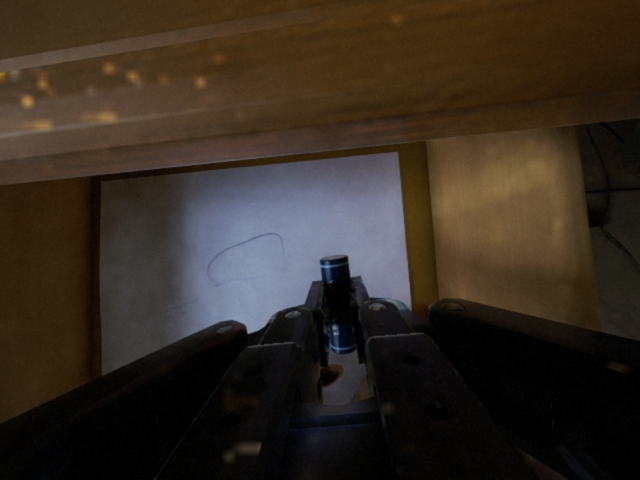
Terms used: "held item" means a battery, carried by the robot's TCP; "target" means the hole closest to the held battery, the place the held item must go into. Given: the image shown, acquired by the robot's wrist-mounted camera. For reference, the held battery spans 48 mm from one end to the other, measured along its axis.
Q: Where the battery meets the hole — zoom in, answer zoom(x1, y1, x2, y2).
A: zoom(270, 240, 440, 410)
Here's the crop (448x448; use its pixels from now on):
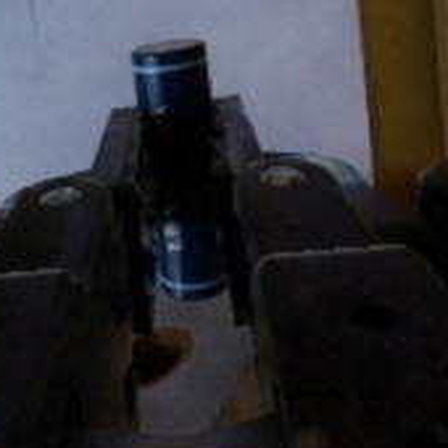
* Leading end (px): x=195, y=284
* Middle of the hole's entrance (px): x=144, y=357
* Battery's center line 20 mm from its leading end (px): x=183, y=187
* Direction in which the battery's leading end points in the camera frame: [0.13, 0.99, 0.08]
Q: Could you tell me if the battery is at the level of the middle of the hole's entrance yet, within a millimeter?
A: No
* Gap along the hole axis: 9.2 mm
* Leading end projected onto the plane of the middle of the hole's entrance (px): x=212, y=330
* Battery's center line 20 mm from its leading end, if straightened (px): x=160, y=186
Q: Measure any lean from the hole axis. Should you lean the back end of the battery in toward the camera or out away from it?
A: away
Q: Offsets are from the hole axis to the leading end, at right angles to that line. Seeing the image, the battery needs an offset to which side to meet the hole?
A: The left
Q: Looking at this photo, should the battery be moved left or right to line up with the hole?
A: It should be moved left.
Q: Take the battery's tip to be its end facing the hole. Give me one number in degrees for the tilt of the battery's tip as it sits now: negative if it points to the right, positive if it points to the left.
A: +11.2°
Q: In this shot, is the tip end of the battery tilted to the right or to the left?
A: It's tilted to the left.
